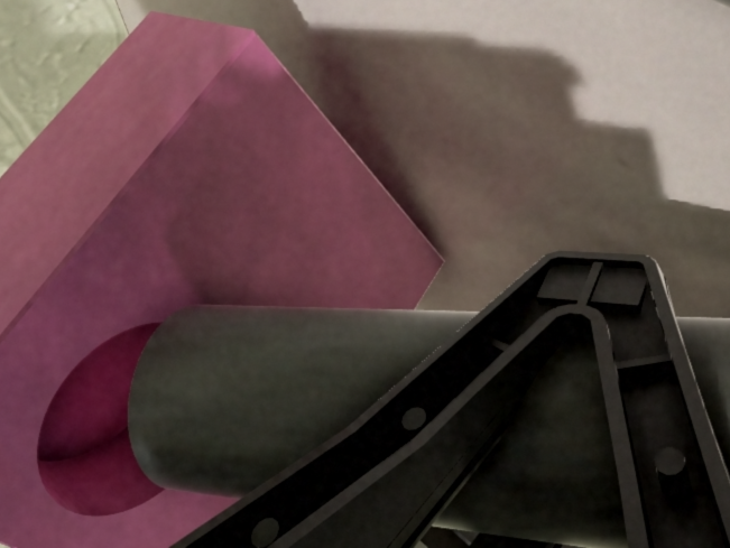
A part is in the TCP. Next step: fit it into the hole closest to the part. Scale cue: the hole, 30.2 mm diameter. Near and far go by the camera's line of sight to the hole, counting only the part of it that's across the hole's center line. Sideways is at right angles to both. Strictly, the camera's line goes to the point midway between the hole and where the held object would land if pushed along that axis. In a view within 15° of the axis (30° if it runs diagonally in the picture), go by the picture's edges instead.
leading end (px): (189, 394)
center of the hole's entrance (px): (137, 418)
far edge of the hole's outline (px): (193, 460)
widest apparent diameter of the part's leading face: 187 px
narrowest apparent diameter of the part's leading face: 112 px
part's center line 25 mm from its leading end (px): (334, 405)
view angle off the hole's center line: 41 deg
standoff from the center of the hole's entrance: 6.4 mm
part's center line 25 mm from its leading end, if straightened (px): (293, 470)
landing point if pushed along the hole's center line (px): (167, 377)
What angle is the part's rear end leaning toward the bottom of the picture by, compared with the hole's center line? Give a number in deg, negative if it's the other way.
-23
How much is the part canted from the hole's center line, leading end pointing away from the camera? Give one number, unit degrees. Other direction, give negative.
-4
